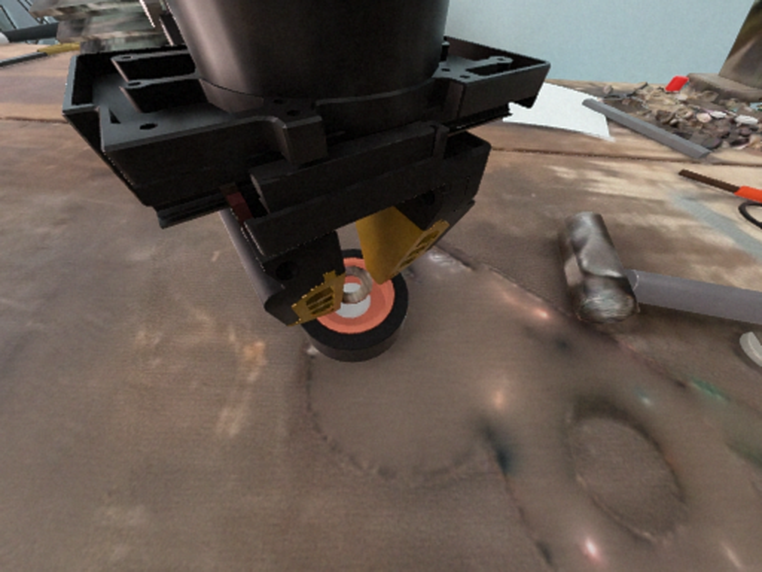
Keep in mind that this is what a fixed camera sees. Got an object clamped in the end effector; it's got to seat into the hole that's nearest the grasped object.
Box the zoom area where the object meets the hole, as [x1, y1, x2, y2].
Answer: [280, 240, 430, 390]
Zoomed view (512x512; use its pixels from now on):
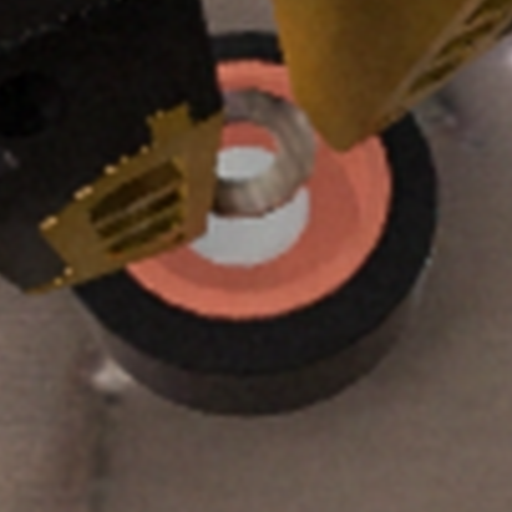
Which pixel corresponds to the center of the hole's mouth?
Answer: (244, 175)
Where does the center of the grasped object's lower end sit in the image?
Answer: (240, 154)
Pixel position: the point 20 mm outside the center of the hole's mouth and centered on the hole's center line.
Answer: (235, 101)
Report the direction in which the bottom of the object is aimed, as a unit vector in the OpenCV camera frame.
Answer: [-0.03, 0.57, 0.82]
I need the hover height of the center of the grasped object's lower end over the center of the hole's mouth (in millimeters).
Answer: 3.6 mm
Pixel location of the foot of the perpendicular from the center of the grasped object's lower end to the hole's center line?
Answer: (243, 163)
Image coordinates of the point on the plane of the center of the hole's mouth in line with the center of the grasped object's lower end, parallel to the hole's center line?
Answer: (242, 166)
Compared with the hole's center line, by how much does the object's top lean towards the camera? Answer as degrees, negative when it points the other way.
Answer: 1.5
